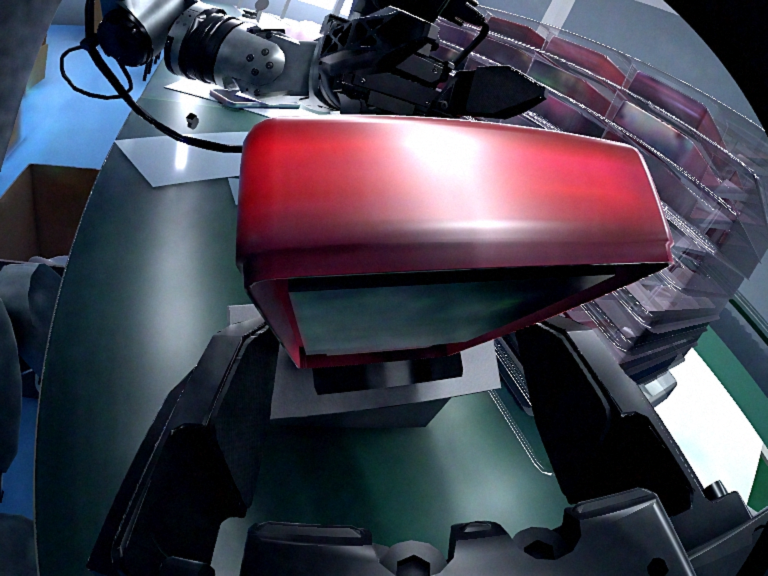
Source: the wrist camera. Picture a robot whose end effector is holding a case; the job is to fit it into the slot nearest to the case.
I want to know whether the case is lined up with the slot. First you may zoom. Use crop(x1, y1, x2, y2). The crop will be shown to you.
crop(170, 50, 640, 520)
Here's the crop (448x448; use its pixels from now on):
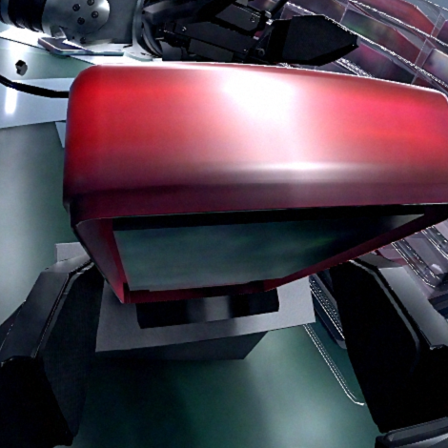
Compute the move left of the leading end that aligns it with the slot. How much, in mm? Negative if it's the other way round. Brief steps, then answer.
Leading end at (192, 274), slot at (209, 295)
Gap along the axis ≈ 4.6 mm
Pushed straight in, it lands at (190, 276)
Its miss has a component of 18.9 px left
Scale that way ≈ 2.38 px/mm
Offset = 18.9 / 2.38 = 7.9 mm
So: -7.9
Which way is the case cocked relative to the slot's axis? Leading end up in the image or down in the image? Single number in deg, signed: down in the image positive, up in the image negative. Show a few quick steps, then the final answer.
Leading end at (192, 274)
50 mm back along its center line: (216, 247)
If it were straight, that would be at (225, 243)
The difference has a component of 4.1 px down in the image
At about 3.55 px/mm, that's 4.1 / 3.55 = 1.2 mm
Its rear end leans asin(1.2 / 50) = 1° that way, so its leading end points up in the image
So: -1
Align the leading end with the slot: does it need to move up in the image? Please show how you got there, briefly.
Leading end at (192, 274), slot at (209, 295)
Gap along the axis ≈ 4.6 mm
Pushed straight in, it lands at (190, 276)
Its miss has a component of 17.9 px up in the image
Scale that way ≈ 2.39 px/mm
Offset = 17.9 / 2.39 = 7.5 mm
So: no
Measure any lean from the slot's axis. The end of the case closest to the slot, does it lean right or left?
It leans right.
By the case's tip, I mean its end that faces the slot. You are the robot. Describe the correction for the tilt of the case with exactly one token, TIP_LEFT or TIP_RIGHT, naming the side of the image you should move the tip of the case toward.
TIP_LEFT
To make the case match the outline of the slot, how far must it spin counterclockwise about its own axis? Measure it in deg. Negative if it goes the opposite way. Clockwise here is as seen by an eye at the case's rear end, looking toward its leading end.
1
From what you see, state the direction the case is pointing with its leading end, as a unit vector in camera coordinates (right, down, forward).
[-0.16, 0.27, 0.95]
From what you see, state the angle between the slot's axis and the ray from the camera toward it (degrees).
15 degrees
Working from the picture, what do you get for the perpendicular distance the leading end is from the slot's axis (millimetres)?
10.9 mm
